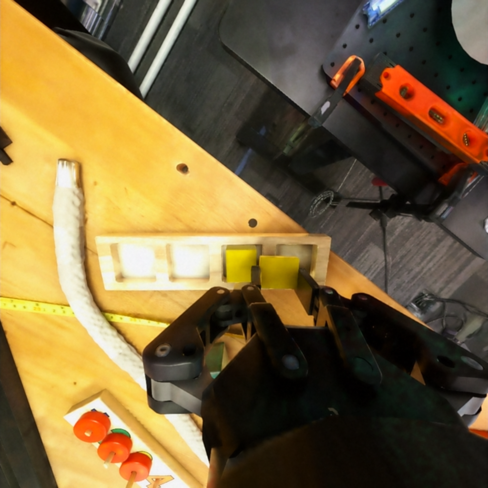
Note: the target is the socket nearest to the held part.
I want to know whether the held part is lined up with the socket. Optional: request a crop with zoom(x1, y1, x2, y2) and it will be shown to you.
zoom(190, 170, 350, 330)
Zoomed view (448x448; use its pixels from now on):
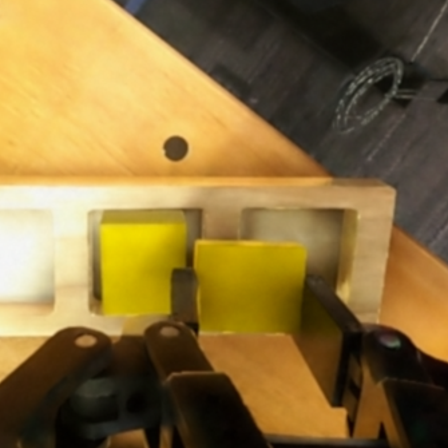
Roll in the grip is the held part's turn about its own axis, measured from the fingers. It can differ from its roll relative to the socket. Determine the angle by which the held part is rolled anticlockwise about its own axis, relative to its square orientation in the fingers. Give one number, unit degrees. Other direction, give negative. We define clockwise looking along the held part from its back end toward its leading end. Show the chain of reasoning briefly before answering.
Across its leading end, its midline runs from [192, 280] to [295, 283]
Square in the fingers, that would run from [192, 280] to [295, 284]
So it's rolled about 1° anticlockwise
Answer: 1
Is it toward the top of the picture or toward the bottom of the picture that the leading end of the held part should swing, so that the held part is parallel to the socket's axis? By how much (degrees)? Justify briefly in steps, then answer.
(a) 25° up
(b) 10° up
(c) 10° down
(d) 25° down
Leading end at [243, 282]
10 mm back along its center line: [249, 289]
If it were straight, that would be at [250, 295]
The difference has a component of 5.4 px toward the top of the picture
At about 3.17 px/mm, that's 5.4 / 3.17 = 1.7 mm
Its back end leans asin(1.7 / 10) = 10° that way, so its leading end points toward the bottom of the picture
Answer: b
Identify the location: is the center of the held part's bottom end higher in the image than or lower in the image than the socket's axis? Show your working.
Leading end at [243, 282], socket at [295, 262]
Gap along the axis ≈ 14.4 mm
Pushed straight in, it lands at [235, 266]
Its miss has a component of 3.2 px toward the bottom of the picture
Scale that way ≈ 2.79 px/mm
Offset = 3.2 / 2.79 = 1.1 mm
Answer: Lower
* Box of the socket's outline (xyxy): [234, 207, 358, 314]
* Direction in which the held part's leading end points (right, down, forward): [0.00, -0.08, 1.00]
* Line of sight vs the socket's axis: 26°
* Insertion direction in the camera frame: [-0.02, -0.24, 0.97]
